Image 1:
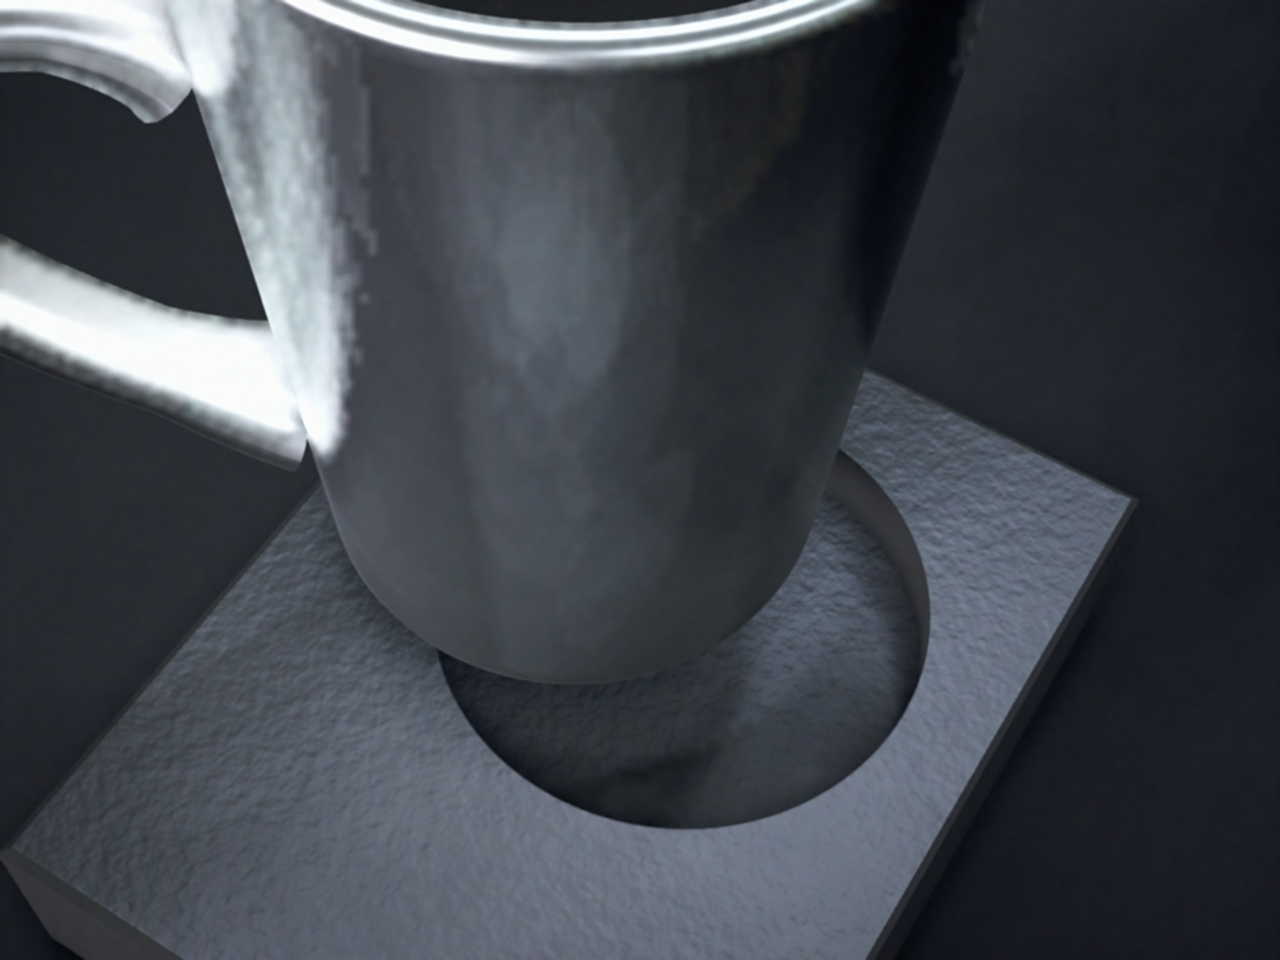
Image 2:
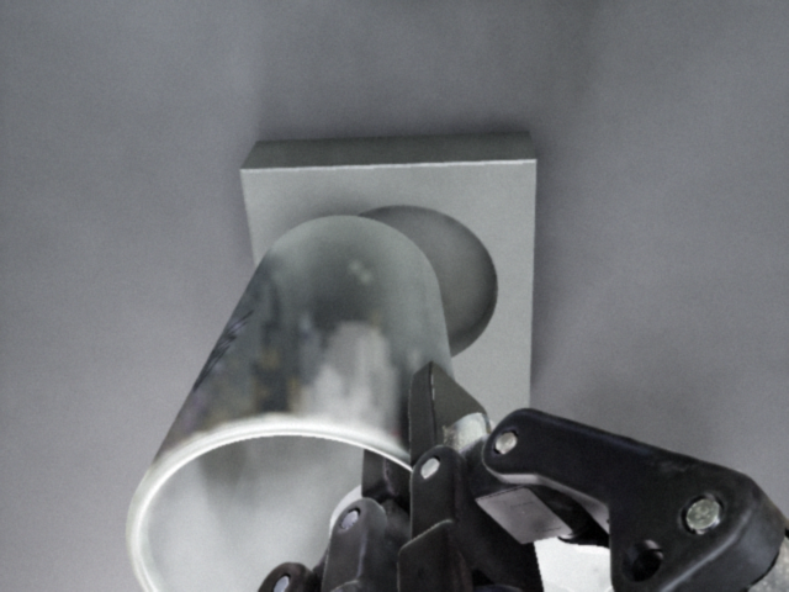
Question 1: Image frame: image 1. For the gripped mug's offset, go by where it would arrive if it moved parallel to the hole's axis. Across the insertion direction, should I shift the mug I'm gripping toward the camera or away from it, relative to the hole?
I should shift it toward the camera.

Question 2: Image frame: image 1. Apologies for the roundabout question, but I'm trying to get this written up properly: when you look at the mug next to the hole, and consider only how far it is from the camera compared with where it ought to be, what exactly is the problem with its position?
It's too far from the camera

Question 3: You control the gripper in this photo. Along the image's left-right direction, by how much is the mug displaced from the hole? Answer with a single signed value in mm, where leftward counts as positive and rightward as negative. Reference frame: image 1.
+15.3 mm

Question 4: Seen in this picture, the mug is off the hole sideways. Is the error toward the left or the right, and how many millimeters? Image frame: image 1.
Toward the left, 15.3 mm

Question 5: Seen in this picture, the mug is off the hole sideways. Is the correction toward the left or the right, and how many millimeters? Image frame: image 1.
Toward the right, 15.3 mm
